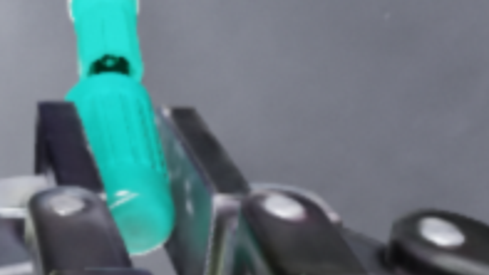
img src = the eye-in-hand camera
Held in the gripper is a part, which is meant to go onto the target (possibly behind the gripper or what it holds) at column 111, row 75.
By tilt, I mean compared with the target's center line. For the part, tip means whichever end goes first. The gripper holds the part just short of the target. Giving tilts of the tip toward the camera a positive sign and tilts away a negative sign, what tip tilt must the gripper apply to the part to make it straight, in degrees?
-3.4°
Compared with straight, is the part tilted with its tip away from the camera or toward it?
It's tilted with its tip toward the camera.
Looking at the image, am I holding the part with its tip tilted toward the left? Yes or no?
Yes
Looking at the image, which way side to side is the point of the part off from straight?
Left
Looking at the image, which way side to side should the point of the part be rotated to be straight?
Right
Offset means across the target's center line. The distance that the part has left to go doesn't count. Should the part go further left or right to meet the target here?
right
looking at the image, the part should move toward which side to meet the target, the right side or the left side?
the right side
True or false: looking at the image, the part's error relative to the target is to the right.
False
